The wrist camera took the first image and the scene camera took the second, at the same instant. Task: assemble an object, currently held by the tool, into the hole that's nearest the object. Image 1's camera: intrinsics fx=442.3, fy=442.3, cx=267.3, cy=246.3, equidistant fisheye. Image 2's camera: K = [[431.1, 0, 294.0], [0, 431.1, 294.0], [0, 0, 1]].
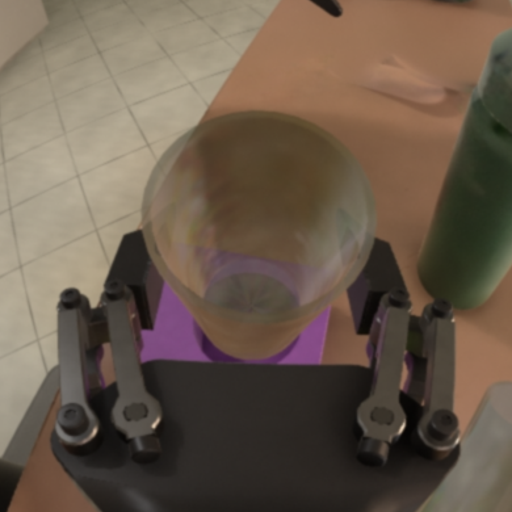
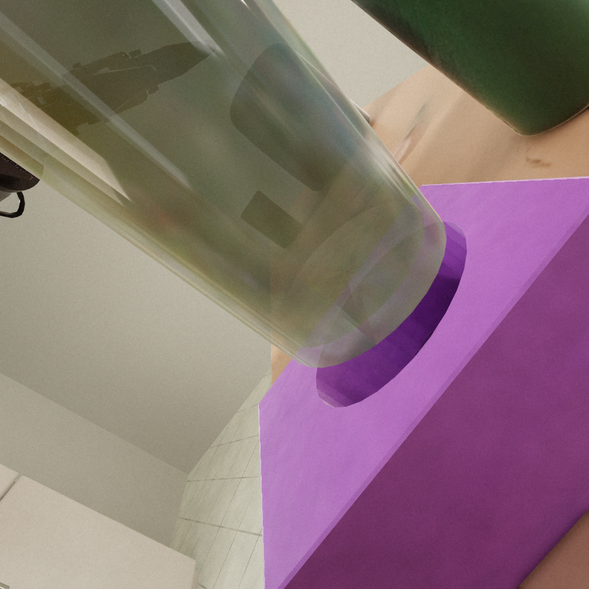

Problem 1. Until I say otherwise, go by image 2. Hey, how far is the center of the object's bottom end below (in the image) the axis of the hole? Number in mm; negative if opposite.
-3

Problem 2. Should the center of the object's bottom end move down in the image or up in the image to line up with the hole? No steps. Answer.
down

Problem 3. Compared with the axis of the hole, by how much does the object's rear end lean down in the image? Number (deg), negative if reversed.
-7

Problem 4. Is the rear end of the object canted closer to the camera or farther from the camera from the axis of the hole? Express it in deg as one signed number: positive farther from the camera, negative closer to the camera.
-12

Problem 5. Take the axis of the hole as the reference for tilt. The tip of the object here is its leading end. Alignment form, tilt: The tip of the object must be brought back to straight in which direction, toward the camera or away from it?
The tip must be brought back 12° toward the camera.

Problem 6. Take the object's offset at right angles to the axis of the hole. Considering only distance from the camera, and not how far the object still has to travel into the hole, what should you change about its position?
Move it closer to the camera
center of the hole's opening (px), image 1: (247, 319)
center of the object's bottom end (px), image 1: (251, 307)
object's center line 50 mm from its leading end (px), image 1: (253, 284)
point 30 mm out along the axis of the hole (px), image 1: (243, 296)
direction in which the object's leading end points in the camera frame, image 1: [-0.05, 0.36, 0.93]
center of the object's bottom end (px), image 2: (356, 281)
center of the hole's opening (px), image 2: (381, 310)
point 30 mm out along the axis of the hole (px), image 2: (303, 255)
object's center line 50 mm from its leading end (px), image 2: (237, 167)
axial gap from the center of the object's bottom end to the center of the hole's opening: 11 mm
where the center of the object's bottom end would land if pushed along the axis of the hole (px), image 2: (383, 301)
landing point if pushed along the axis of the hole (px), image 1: (252, 315)

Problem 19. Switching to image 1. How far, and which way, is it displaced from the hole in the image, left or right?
4 mm right

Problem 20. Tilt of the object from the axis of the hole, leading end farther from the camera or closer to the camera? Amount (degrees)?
farther, 14°

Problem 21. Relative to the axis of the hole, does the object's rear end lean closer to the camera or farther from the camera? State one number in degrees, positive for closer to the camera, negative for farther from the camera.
14
